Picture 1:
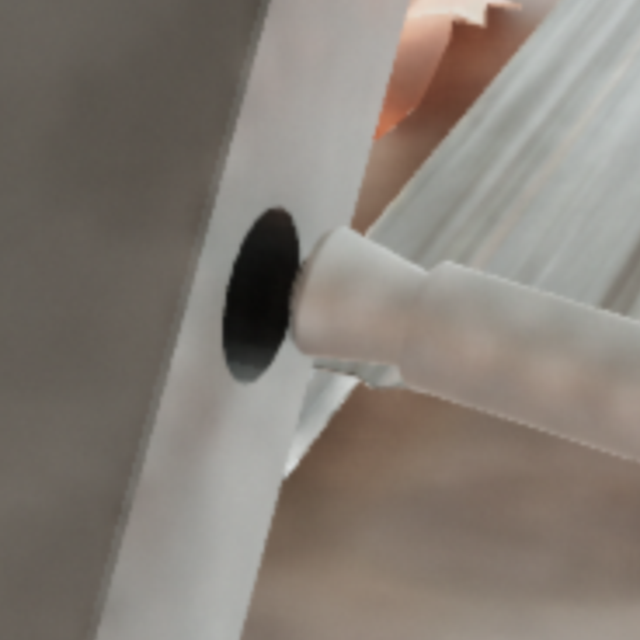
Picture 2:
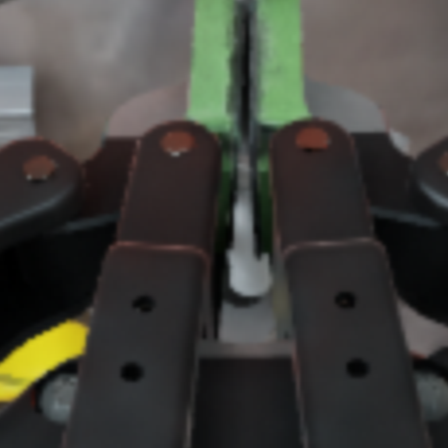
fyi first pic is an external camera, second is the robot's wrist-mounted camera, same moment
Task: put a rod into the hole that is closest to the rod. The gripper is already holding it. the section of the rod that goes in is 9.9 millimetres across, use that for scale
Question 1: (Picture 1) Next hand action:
Swing the rod's back end 6 degrees up in the image and 6 degrees toward the camera, pivoting on its leading end. Shift the rod 1.5 mm down in the image and 2.7 mm away from the camera. Then push it straight in.
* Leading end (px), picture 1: (301, 283)
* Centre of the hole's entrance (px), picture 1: (262, 295)
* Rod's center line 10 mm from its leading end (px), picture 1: (427, 324)
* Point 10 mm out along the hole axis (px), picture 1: (384, 322)
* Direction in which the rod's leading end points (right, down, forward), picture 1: [-0.93, -0.30, 0.21]
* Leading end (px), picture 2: (250, 284)
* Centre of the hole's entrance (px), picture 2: (242, 282)
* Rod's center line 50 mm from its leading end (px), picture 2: (248, 136)
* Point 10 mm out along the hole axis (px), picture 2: (244, 262)
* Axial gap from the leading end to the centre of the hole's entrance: 3.9 mm
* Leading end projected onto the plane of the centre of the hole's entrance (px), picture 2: (250, 291)
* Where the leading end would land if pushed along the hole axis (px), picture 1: (252, 273)

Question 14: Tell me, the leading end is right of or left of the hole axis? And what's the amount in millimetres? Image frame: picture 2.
Right, 2.1 mm

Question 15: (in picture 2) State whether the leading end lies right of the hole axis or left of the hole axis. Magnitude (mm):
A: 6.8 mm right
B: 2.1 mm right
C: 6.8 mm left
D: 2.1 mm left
B

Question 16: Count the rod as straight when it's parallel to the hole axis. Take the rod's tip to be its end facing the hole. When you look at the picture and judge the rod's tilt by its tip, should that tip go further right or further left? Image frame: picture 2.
The tip should go further left.

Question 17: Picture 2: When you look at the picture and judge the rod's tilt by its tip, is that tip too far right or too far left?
The tip is too far right.

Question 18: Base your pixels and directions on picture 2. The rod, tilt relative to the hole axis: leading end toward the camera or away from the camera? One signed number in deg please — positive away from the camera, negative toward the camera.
-7

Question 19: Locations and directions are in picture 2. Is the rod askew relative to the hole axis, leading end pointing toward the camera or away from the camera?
Toward

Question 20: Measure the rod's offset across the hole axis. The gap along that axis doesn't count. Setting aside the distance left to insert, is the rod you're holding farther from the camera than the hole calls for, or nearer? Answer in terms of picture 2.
Nearer

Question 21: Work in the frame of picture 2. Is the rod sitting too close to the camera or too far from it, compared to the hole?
Too close
